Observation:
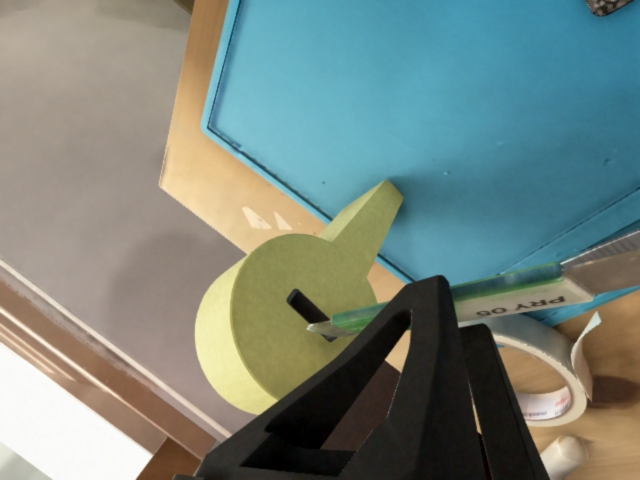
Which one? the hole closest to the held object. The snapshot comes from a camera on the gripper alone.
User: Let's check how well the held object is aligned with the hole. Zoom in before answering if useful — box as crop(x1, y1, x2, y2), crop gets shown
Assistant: crop(240, 260, 400, 420)
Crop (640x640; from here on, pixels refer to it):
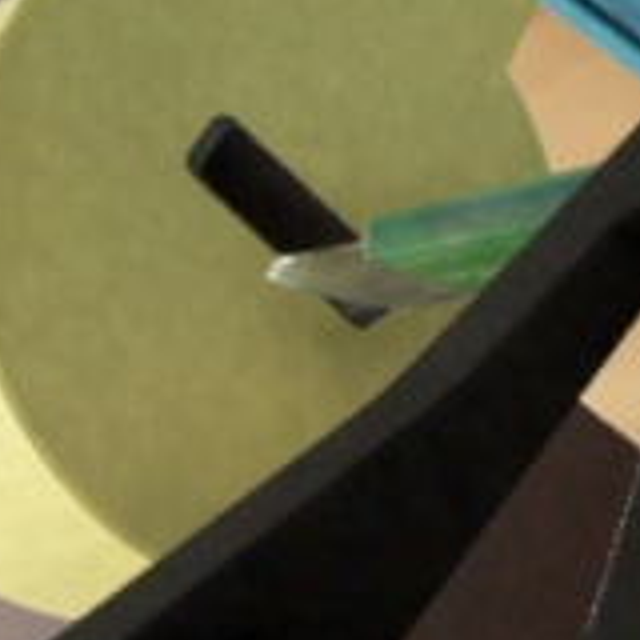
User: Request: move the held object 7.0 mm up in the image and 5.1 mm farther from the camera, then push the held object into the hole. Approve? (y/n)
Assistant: No. Tilt the held object's tail end 5° up in the image and 7° closer to the camera, pivoting on its leading end. Roll it 30° clockwise, as seen from its tail end. Then make that move, and push it straight in.
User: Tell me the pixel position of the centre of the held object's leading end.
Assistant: (310, 291)
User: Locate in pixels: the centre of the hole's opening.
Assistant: (296, 224)
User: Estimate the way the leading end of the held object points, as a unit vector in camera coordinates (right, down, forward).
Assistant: [-0.66, 0.28, 0.70]
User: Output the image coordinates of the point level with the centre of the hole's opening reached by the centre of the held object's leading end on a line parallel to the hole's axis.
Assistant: (281, 301)
